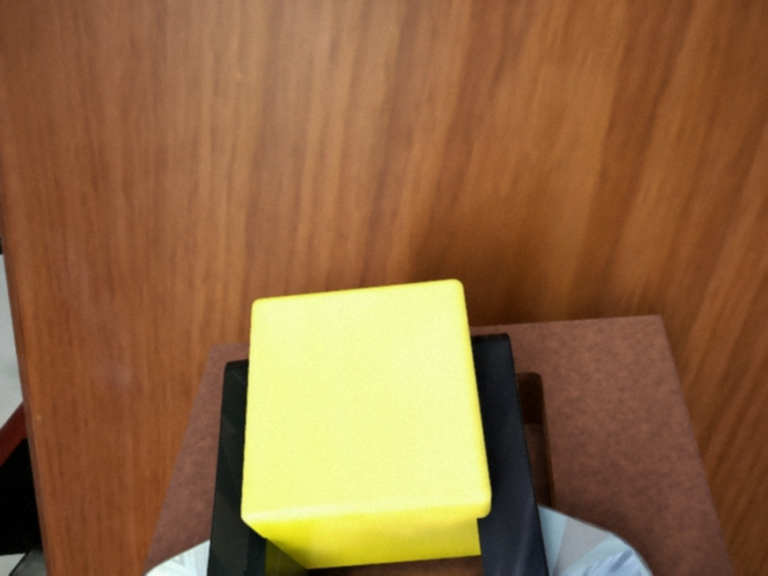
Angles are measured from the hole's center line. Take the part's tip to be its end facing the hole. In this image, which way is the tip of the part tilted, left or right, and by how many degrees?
Left, 2 degrees
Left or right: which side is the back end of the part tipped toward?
Right
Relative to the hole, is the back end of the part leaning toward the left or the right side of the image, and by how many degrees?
Toward the right side, 2 degrees
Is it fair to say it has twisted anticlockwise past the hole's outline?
Yes
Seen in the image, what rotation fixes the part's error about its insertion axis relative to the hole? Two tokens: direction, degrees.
clockwise 5
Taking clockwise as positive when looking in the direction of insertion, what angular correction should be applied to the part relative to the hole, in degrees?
5°
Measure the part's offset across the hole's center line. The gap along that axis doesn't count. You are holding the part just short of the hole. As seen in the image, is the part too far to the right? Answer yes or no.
No
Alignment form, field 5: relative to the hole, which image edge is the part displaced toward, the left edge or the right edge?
Left edge
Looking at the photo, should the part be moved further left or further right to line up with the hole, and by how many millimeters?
Further right, 10.3 mm
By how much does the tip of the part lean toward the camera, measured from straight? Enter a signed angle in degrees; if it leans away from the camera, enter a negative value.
-11°
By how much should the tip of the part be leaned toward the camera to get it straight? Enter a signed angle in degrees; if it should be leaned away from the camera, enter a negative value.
11°
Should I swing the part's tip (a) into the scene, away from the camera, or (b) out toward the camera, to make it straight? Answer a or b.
b
